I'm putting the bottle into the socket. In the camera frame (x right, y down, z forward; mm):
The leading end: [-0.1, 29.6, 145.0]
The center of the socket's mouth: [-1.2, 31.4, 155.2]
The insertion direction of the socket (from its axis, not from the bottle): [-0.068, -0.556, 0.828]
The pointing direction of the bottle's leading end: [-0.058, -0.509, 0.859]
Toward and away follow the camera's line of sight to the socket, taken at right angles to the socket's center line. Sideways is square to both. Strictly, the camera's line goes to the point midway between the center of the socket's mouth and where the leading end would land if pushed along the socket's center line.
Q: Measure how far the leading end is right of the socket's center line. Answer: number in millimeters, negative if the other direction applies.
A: 1.0

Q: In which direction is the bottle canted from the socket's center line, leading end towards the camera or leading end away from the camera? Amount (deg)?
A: Away, 3°

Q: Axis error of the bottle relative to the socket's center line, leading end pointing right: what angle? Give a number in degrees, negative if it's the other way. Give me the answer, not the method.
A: 0

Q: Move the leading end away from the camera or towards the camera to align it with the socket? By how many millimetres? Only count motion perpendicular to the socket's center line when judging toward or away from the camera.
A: Away, 7.1 mm
